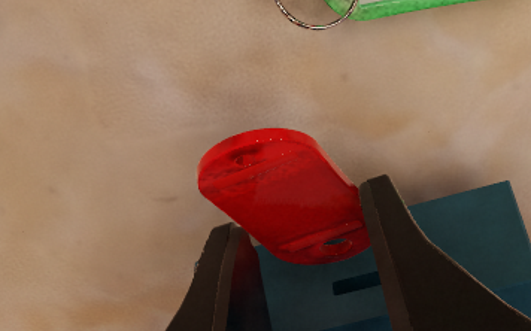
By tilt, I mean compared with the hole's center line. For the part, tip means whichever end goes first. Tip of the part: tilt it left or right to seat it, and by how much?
Left by 12°
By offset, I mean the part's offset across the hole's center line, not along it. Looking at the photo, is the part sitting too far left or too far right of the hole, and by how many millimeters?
Too far left, 6.0 mm
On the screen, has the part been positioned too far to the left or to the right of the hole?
It has been positioned too far to the left.
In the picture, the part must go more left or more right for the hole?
More right
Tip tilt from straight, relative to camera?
16° away from the camera.
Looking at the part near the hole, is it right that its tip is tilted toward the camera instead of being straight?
No
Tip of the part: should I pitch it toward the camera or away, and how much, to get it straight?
Toward, 16°
